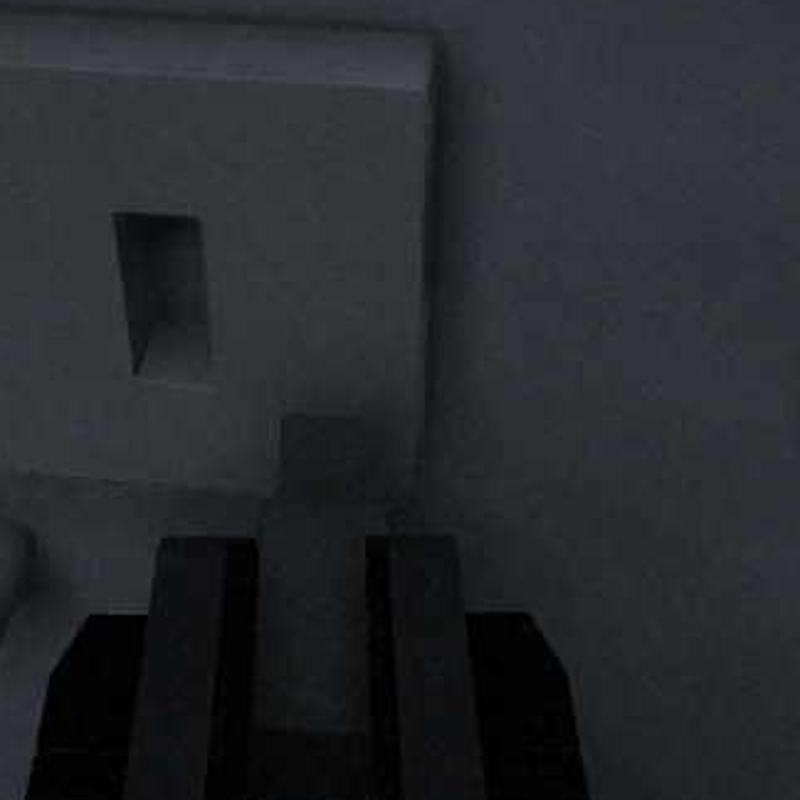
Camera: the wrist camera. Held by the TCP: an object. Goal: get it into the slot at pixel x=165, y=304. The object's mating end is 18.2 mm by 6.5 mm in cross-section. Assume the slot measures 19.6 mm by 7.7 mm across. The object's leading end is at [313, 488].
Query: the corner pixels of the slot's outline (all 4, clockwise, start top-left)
[111, 212], [199, 219], [215, 388], [134, 381]
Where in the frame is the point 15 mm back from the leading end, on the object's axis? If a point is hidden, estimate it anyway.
[311, 639]
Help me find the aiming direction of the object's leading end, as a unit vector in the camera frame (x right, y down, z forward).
[0.01, -0.62, 0.79]
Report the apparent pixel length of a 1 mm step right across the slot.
11.2
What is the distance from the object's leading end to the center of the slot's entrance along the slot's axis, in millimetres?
11
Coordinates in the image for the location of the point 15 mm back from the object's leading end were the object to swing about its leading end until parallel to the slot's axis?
[283, 634]
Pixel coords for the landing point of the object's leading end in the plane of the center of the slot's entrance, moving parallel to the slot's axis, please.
[331, 398]
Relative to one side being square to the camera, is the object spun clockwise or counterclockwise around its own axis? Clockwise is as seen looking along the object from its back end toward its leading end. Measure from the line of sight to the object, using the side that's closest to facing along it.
clockwise
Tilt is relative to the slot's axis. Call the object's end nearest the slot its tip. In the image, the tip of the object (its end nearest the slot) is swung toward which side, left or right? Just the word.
left
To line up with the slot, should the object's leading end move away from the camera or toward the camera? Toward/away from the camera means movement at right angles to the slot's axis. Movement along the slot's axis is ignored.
toward
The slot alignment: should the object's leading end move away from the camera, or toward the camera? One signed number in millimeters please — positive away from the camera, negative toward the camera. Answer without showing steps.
-6
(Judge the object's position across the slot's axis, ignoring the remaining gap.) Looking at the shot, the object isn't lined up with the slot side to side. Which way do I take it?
Left
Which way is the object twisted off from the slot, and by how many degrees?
Clockwise, 7°
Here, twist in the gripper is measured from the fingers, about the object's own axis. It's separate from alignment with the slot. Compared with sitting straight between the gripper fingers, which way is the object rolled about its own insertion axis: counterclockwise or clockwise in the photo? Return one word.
clockwise
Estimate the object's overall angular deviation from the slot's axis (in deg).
8
